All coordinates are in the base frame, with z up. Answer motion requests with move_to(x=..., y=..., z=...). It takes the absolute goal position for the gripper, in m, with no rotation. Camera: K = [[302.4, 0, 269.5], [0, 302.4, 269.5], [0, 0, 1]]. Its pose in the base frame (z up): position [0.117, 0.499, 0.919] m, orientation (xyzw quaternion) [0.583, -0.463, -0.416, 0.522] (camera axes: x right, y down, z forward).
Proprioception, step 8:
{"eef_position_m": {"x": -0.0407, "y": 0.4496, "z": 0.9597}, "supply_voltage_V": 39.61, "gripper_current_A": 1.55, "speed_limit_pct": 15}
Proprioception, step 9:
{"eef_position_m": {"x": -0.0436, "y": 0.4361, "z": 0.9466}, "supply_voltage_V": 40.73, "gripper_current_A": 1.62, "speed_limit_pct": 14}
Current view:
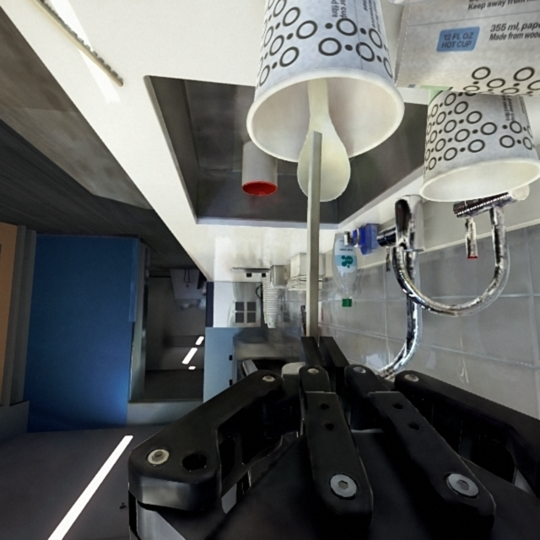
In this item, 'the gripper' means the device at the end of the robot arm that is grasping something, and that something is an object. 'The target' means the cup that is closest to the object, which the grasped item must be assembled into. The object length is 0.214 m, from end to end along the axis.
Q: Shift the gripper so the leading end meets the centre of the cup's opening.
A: move_to(x=-0.0420, y=0.4331, z=0.9443)
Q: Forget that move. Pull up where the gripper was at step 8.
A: {"x": -0.0407, "y": 0.4496, "z": 0.9597}
